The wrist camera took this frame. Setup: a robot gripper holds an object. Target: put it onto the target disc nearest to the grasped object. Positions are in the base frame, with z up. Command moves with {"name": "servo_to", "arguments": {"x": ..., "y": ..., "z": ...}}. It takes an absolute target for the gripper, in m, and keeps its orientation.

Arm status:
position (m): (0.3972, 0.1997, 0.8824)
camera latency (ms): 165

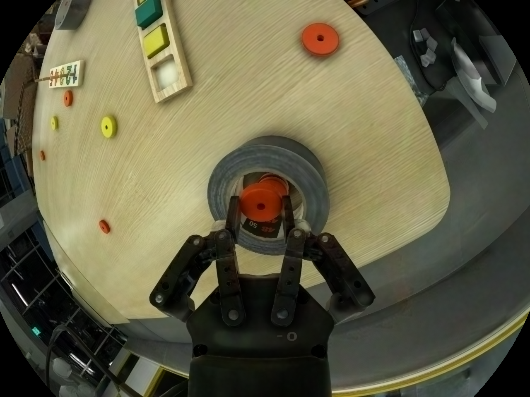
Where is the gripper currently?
(0.3972, 0.1997, 0.8824)

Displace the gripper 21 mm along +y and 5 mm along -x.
{"name": "servo_to", "arguments": {"x": 0.3922, "y": 0.2207, "z": 0.8824}}
